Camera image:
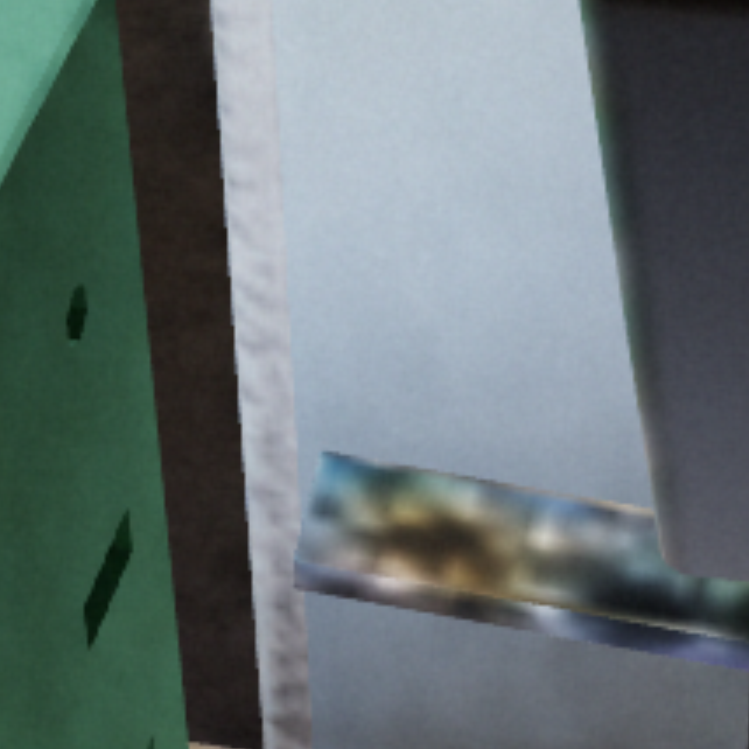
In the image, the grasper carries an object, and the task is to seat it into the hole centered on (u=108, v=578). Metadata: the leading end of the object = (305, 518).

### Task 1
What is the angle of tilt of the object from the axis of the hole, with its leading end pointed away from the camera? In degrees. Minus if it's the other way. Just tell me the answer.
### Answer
-6
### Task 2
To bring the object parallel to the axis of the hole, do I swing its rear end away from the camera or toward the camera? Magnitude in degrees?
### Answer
Toward, 6 deg
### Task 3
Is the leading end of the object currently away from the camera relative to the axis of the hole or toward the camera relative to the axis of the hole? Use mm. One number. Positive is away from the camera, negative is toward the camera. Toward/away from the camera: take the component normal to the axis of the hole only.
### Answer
-6.5
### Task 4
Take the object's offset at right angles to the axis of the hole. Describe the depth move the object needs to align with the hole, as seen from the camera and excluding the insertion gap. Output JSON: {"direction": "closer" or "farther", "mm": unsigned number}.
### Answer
{"direction": "farther", "mm": 6.5}
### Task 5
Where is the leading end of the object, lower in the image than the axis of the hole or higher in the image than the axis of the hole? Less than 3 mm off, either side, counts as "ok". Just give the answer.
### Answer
Higher
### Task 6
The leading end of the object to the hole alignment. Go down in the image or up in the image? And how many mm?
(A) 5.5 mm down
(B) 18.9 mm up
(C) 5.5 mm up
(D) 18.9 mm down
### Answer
A
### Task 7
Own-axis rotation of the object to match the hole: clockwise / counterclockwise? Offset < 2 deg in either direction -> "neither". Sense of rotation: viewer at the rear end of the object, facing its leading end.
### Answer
Clockwise
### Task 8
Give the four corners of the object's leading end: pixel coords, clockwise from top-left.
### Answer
(320, 447), (319, 478), (290, 590), (291, 560)
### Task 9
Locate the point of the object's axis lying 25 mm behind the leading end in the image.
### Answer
(715, 594)
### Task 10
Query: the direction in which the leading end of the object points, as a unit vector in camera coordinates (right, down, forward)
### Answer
[-0.98, -0.18, 0.03]
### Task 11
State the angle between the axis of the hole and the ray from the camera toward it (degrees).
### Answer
75 deg
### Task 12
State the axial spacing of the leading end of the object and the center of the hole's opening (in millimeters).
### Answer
13.3 mm
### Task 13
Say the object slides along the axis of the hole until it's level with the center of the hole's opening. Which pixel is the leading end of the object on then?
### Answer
(93, 485)
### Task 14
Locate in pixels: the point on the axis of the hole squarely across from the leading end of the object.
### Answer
(313, 612)
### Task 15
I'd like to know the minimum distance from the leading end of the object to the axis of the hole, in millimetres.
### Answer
8.5 mm
